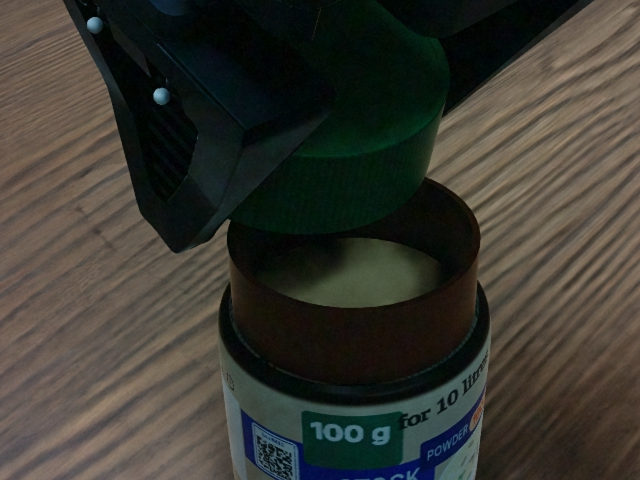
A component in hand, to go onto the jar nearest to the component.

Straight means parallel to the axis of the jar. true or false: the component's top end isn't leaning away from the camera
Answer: true
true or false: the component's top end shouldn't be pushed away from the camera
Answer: false
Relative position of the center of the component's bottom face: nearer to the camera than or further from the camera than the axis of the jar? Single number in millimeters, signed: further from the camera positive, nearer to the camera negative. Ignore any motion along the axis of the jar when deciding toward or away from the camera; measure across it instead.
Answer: 17
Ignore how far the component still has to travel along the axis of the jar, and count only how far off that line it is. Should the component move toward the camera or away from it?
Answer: toward
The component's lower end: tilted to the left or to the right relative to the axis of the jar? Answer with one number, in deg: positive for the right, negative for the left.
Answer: -9
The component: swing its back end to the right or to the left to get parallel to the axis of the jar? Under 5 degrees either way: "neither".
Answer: left
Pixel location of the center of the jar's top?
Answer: [353, 231]
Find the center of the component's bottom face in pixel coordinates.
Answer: [289, 128]
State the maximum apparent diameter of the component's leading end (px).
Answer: 288 px
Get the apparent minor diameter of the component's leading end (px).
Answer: 192 px
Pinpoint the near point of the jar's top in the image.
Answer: [358, 313]
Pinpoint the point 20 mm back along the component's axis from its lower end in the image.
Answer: [300, 62]
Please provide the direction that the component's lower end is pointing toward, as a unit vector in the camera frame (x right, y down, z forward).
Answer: [-0.14, 0.67, 0.73]
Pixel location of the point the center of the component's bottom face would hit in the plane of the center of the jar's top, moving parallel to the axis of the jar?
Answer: [292, 192]
